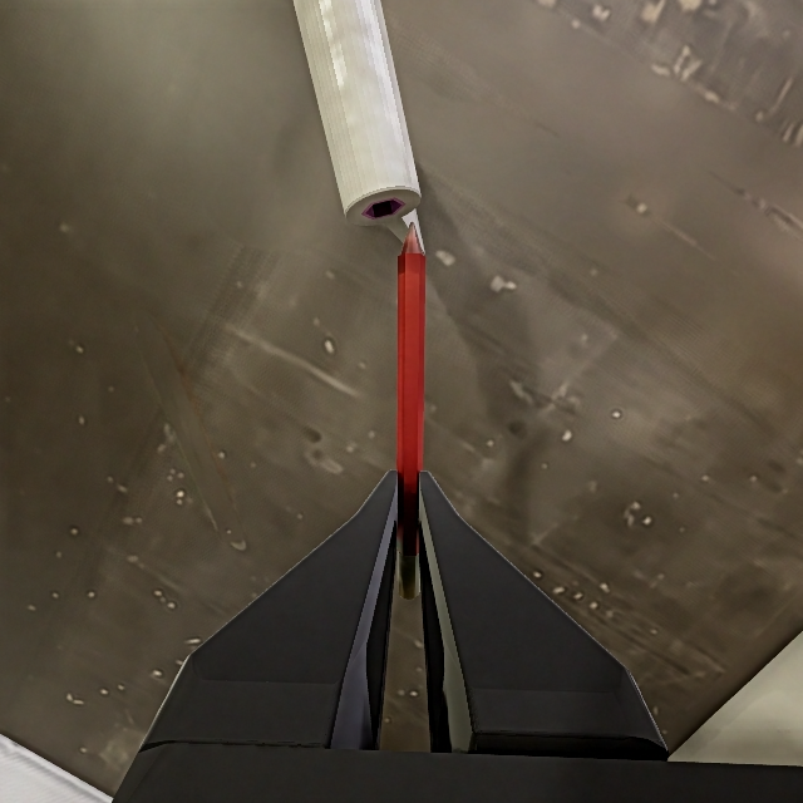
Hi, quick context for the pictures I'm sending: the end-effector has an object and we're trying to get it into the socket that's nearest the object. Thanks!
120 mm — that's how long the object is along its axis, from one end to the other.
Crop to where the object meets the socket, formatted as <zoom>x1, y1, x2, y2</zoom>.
<zoom>350, 170, 510, 330</zoom>
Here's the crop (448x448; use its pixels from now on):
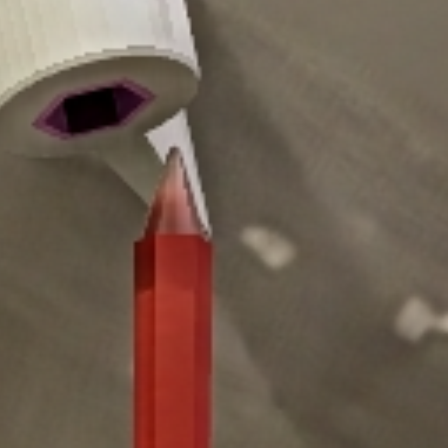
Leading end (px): (174,144)
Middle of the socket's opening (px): (94,111)
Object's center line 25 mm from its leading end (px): (172,387)
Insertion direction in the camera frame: [-0.23, -0.96, -0.15]
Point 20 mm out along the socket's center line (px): (140,316)
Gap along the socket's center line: 2.6 mm
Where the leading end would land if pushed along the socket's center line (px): (169,118)
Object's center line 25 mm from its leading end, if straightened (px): (225,381)
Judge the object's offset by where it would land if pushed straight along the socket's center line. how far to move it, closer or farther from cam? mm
closer, 7.1 mm
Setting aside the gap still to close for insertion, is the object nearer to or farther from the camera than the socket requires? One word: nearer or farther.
farther
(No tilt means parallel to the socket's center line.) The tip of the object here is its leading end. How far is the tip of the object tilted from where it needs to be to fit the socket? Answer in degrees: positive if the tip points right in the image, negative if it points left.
+13°
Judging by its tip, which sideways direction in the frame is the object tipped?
Right
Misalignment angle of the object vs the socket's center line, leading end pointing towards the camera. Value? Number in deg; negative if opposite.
-2
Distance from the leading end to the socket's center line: 10.1 mm
